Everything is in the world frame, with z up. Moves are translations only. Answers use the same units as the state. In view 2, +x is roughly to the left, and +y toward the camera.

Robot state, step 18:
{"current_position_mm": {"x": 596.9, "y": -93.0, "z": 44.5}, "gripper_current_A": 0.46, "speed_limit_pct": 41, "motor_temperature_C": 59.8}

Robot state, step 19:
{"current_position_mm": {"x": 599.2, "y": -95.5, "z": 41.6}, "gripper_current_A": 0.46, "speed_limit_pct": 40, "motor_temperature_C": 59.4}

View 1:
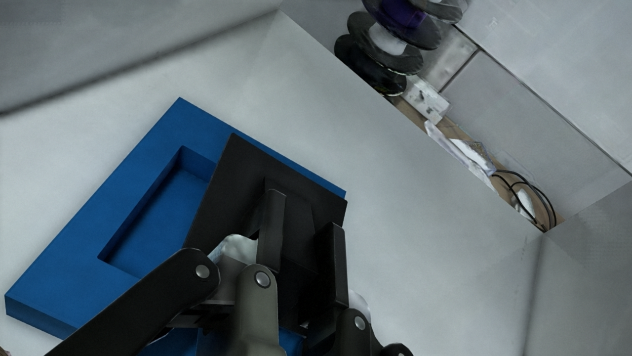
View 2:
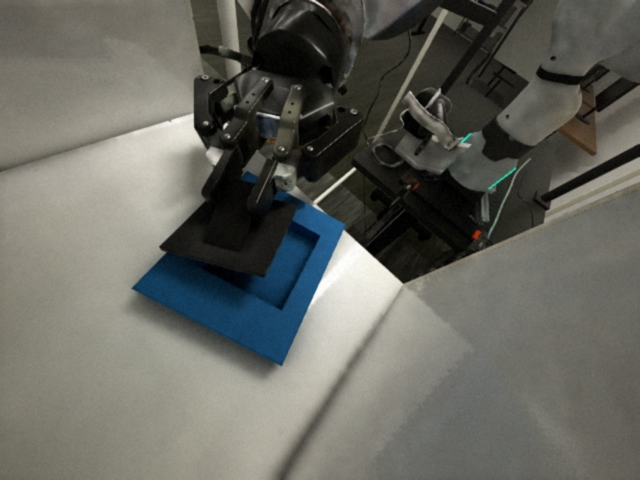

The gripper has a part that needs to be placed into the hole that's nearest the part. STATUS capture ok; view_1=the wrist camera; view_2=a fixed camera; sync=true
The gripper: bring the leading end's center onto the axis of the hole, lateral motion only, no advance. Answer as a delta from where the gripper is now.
{"x": -19.0, "y": 8.3, "z": 0.0}
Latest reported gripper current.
0.46 A
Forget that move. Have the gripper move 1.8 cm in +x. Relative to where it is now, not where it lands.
{"x": 18.0, "y": 0.0, "z": 0.0}
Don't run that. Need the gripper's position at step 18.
{"x": 596.9, "y": -93.0, "z": 44.5}
